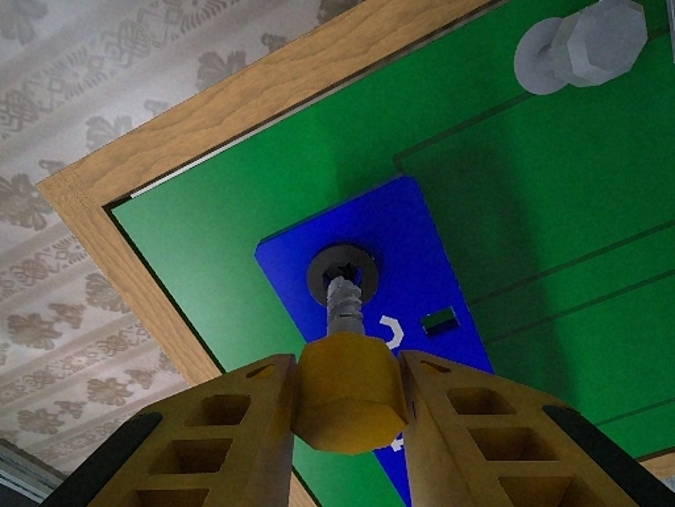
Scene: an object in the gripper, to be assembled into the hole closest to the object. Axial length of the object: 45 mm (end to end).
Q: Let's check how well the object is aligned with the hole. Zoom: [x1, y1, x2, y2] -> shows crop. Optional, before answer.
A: [260, 220, 450, 410]
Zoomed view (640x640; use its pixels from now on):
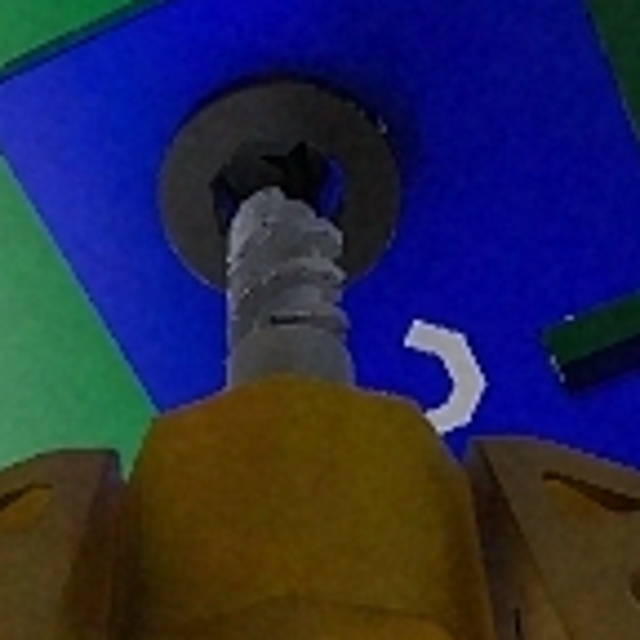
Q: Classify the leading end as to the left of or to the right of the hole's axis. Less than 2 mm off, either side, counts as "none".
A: none
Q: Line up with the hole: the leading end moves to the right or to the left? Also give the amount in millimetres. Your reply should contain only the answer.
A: Left, 0.3 mm
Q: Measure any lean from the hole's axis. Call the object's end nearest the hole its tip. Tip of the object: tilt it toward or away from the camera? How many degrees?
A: Away, 17°
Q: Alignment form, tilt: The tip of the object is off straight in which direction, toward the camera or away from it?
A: The tip is off straight by 17° toward the camera.
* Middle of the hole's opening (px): [280, 198]
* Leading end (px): [284, 220]
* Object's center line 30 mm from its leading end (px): [293, 501]
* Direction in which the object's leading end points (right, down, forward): [-0.01, -0.62, 0.79]
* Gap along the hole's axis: 5.6 mm
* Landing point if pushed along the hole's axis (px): [282, 195]
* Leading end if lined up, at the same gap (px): [281, 224]
